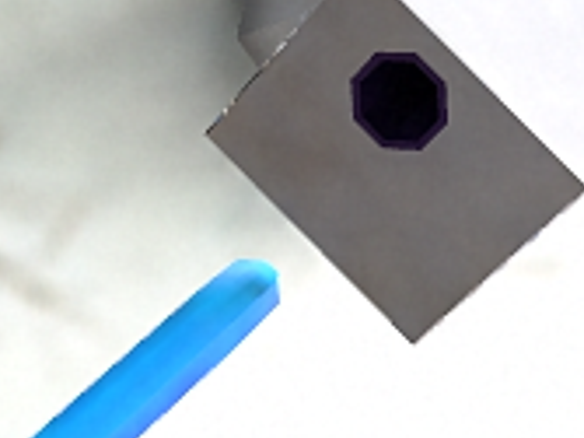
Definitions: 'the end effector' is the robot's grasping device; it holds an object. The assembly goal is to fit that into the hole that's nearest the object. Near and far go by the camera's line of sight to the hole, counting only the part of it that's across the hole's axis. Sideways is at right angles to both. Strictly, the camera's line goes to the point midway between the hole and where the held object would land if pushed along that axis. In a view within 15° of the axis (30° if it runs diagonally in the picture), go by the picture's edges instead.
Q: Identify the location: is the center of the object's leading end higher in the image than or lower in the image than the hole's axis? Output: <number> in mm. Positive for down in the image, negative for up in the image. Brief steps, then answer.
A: Leading end at [264, 276], hole at [398, 101]
Gap along the axis ≈ 31.2 mm
Pushed straight in, it lands at [420, 130]
Its miss has a component of 35.9 px down in the image
Scale that way ≈ 10.53 px/mm
Offset = 35.9 / 10.53 = 3.4 mm
=> 3.4
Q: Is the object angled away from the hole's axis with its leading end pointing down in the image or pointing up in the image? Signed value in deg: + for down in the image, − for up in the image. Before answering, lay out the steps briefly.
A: Leading end at [264, 276]
20 mm back along its center line: [148, 381]
If it were straight, that would be at [149, 384]
The difference has a component of 2.9 px up in the image
At about 12.1 px/mm, that's 2.9 / 12.1 = 0.2 mm
Its tail end leans asin(0.2 / 20) = 1° that way, so its leading end points down in the image
=> 1
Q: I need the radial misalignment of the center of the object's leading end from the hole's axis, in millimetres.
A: 3.4 mm
